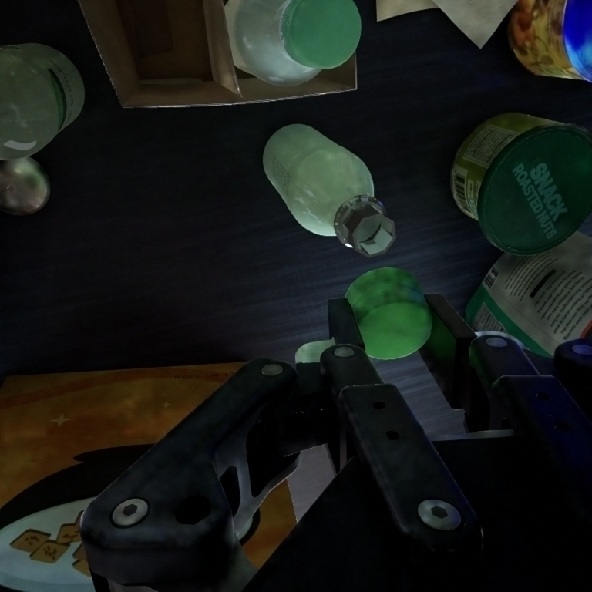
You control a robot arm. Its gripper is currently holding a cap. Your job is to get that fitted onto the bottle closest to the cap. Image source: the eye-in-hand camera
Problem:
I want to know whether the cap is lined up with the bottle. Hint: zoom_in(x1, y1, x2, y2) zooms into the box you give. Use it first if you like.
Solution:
zoom_in(240, 100, 500, 360)
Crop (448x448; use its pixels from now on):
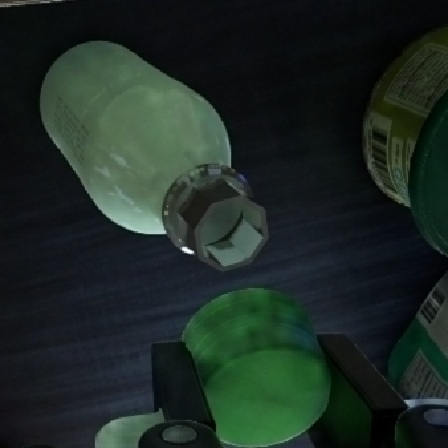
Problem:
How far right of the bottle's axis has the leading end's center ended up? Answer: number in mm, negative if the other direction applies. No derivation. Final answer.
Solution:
-18.0
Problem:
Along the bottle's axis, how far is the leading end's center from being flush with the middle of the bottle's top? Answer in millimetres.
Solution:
55.2 mm
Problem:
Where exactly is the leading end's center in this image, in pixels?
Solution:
(244, 337)
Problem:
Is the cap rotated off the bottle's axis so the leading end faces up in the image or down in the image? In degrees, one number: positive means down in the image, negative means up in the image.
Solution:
-11
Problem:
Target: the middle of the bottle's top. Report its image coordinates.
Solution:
(231, 234)
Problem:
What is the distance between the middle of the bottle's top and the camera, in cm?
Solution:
22.5 cm
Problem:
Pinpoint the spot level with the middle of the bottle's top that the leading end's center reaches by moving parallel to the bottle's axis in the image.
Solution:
(164, 238)
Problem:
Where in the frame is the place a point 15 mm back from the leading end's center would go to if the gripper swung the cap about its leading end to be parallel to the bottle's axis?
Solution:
(274, 375)
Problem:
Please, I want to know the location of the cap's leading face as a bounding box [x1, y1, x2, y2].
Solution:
[179, 284, 308, 386]
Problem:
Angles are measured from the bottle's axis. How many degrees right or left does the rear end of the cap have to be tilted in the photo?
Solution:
9° right.
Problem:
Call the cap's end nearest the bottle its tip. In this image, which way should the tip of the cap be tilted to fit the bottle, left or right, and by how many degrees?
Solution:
Left, 9 degrees
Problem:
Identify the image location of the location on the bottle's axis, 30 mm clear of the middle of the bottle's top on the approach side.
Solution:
(278, 280)
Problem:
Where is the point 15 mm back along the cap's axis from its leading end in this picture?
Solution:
(260, 389)
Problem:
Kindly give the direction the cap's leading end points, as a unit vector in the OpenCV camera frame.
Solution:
[-0.07, -0.62, 0.78]
